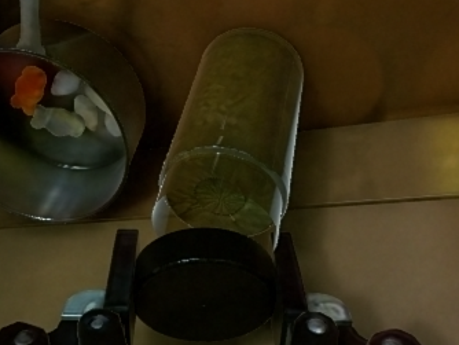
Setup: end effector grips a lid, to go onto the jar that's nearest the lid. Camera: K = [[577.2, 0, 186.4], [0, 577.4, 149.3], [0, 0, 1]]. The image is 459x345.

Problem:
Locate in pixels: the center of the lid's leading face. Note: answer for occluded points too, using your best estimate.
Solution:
(203, 272)

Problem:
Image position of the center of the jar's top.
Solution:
(220, 200)

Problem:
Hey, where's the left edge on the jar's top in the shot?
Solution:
(165, 186)

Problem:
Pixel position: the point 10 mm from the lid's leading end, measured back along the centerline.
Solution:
(204, 298)

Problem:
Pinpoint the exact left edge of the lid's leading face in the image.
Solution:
(134, 266)

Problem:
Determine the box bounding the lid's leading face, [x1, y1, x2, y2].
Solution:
[134, 226, 273, 310]

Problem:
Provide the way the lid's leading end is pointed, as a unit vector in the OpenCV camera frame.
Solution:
[0.01, -0.67, 0.74]

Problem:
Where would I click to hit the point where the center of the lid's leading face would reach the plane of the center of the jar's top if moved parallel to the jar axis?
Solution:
(214, 226)

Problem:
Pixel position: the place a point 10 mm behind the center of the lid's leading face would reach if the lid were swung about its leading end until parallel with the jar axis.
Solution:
(197, 298)

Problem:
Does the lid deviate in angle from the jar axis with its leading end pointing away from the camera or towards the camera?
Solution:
away

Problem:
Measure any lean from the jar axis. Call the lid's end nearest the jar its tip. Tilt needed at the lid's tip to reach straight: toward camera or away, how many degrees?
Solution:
Toward, 2°

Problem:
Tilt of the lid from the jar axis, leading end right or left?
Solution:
left

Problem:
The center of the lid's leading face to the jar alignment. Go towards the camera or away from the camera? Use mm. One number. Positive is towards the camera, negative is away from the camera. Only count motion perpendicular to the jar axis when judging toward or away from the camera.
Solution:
14.2

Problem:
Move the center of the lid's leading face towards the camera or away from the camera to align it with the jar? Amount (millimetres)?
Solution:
towards, 14.2 mm
